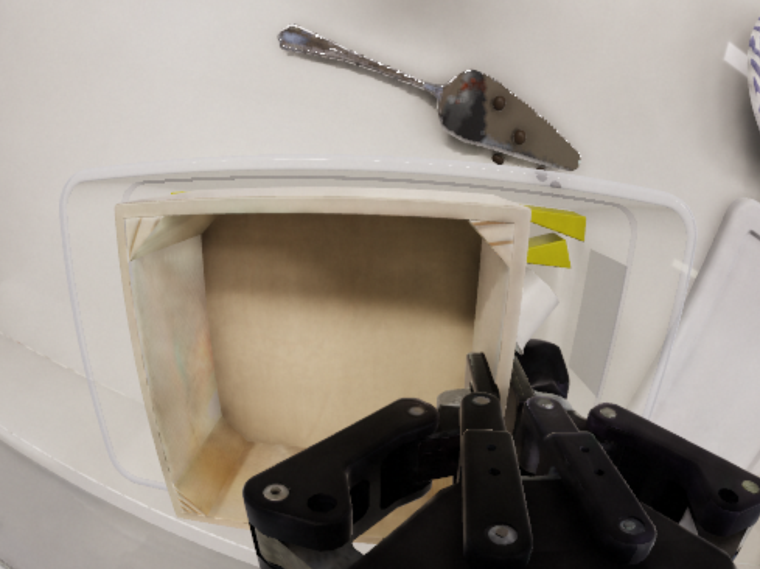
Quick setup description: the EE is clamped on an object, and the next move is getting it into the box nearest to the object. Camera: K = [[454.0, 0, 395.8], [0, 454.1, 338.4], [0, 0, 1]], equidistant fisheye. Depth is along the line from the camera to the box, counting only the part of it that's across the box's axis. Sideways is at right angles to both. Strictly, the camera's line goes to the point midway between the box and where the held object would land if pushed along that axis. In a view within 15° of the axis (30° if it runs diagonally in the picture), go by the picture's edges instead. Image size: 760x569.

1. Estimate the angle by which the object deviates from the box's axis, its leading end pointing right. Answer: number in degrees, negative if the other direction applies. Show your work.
Leading end at (338,334)
50 mm back along its center line: (315,385)
If it were straight, that would be at (312,385)
The difference has a component of 2.6 px right
At about 2.79 px/mm, that's 2.6 / 2.79 = 0.9 mm
Its back end leans asin(0.9 / 50) = 1° that way, so its leading end points left
So: -1
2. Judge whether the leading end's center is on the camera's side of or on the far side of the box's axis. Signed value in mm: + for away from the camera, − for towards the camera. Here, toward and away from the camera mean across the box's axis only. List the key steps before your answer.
Leading end at (338,334), box at (344,372)
Gap along the axis ≈ 5.9 mm
Pushed straight in, it lands at (340,329)
Its miss has a component of 37.8 px towards the camera
Scale that way ≈ 1.88 px/mm
Offset = 37.8 / 1.88 = 20.1 mm
So: -20.1
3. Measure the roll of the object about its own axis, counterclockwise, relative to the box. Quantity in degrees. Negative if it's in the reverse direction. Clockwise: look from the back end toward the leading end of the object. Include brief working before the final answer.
Across its leading end, its midline runs from (206,327) to (482,341)
Matched to the box, that would run from (206,325) to (481,343)
So it's rolled about 1° counterclockwise
So: 1
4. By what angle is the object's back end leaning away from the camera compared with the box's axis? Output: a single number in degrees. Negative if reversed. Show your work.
Leading end at (338,334)
50 mm back along its center line: (315,385)
If it were straight, that would be at (312,385)
The difference has a component of 1.5 px towards the camera
At about 2.37 px/mm, that's 1.5 / 2.37 = 0.6 mm
Its back end leans asin(0.6 / 50) = 1° that way, so its leading end points away from the camera
So: -1
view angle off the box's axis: 29 deg
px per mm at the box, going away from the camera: 1.8
